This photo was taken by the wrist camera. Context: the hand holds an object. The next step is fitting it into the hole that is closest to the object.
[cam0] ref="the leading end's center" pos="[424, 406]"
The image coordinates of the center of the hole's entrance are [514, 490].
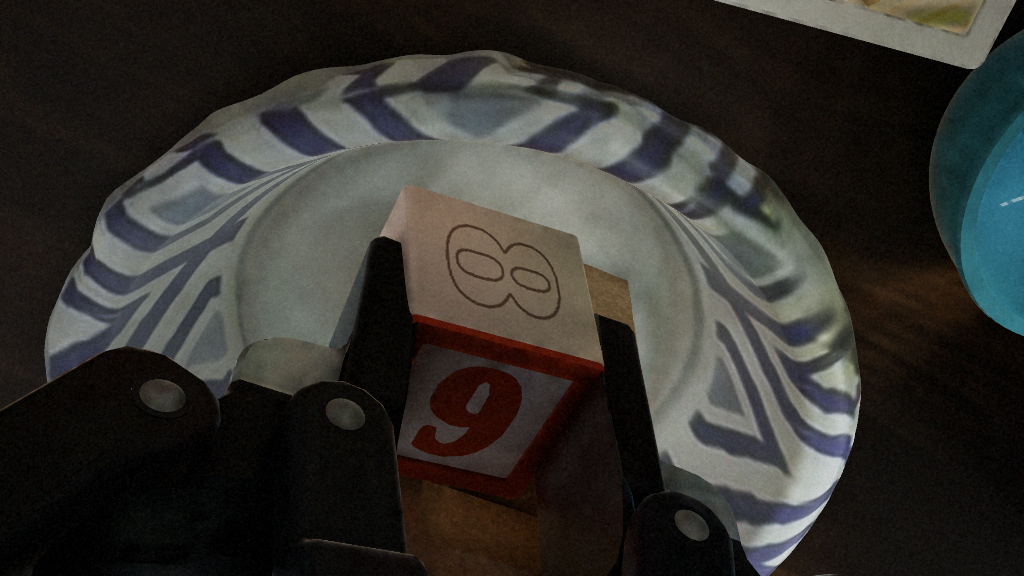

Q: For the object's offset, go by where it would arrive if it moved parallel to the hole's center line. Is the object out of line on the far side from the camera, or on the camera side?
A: On the far side from the camera, 1.4 mm.
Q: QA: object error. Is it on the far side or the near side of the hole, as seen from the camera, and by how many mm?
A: Far side, 1.4 mm
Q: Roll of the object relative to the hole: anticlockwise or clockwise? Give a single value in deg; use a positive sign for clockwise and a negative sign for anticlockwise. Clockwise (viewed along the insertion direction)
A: -8
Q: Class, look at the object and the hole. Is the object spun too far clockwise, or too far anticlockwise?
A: anticlockwise
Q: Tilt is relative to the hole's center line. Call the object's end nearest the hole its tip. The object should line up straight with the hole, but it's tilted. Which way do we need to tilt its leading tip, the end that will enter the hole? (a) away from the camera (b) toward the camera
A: b
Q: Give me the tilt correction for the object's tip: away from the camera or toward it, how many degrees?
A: Toward the camera, 5°
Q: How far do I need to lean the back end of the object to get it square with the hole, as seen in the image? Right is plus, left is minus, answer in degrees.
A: -2°
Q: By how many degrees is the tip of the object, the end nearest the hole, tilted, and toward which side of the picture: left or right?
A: 2° to the left
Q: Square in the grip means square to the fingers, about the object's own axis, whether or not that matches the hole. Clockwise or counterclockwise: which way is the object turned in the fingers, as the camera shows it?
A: counterclockwise
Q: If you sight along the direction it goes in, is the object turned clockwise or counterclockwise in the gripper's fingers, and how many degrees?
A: Counterclockwise, 8 degrees
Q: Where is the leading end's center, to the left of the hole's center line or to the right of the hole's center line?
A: left
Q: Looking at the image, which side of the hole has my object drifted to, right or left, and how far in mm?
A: Left, 18.4 mm
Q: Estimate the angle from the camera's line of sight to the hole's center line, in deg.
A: 51
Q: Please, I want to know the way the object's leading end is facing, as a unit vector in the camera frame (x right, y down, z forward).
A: [-0.42, 0.70, 0.58]
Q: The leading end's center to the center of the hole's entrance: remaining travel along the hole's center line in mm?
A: 4.1 mm
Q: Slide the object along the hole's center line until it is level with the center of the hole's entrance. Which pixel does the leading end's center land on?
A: [414, 425]
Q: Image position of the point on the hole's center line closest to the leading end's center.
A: [525, 473]
